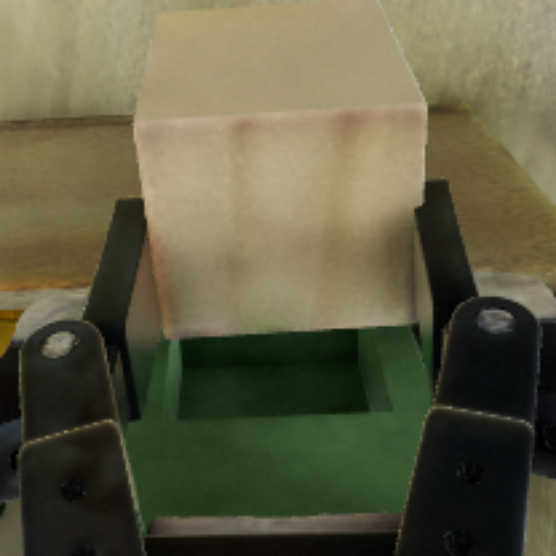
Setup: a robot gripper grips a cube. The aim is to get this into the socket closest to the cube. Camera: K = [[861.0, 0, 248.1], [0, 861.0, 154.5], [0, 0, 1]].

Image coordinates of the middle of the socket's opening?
(271, 345)
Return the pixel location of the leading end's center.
(283, 252)
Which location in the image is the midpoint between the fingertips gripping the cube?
(285, 222)
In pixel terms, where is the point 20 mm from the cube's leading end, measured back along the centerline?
(278, 171)
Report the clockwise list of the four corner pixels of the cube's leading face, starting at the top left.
(177, 195), (377, 182), (418, 325), (163, 341)
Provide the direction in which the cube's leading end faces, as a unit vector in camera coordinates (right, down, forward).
[0.06, 0.87, 0.49]
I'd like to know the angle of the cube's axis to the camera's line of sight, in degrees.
54°
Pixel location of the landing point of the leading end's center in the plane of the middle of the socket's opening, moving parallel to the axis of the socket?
(286, 374)
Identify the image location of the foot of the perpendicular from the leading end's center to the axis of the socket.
(268, 228)
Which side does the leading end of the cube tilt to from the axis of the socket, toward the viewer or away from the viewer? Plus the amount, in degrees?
away, 8°
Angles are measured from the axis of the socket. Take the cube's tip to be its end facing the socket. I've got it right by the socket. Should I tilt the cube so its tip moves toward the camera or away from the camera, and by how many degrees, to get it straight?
Tip toward the camera, 8°
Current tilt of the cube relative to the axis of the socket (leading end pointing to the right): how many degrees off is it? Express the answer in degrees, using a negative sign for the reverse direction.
1
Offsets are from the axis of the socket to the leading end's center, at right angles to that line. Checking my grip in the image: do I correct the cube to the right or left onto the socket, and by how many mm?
Left, 3.1 mm
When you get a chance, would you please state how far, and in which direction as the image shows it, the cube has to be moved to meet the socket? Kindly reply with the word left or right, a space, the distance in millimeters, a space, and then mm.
left 3.1 mm
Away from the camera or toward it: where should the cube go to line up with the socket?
Away from it
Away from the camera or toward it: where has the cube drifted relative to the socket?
Toward it
